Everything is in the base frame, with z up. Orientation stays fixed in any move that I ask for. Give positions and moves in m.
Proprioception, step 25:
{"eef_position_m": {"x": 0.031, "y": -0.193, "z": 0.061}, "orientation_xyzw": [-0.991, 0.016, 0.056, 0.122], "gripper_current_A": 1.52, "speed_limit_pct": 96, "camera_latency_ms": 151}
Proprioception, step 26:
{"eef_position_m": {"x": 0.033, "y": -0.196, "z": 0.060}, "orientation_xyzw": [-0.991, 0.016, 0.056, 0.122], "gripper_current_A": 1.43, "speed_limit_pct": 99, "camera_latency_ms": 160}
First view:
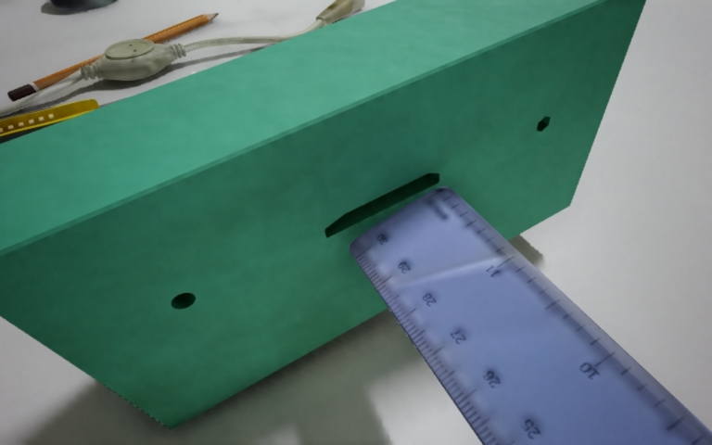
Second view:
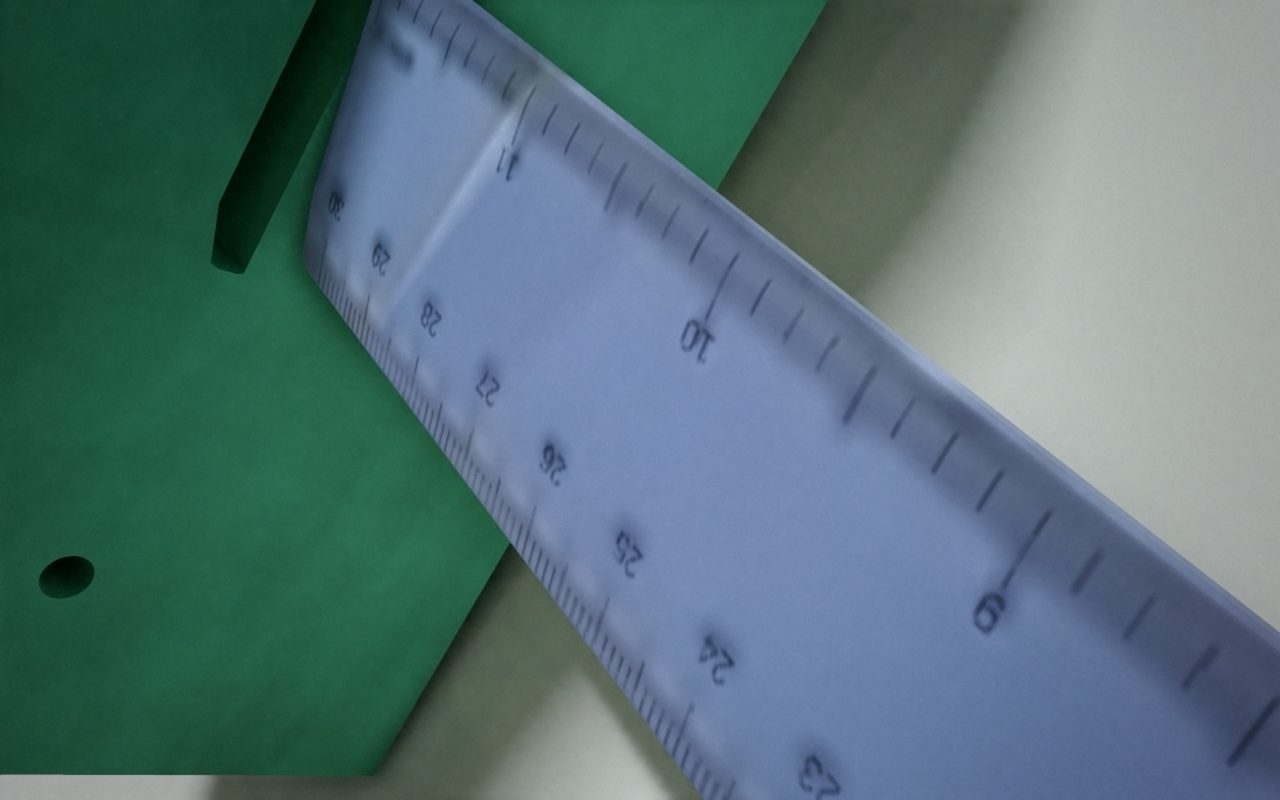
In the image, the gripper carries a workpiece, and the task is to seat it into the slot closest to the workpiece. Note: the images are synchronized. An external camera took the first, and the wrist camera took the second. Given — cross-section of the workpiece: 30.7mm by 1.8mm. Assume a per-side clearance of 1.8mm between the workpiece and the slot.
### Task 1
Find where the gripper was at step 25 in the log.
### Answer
{"x": 0.031, "y": -0.193, "z": 0.061}
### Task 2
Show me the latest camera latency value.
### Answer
160 ms
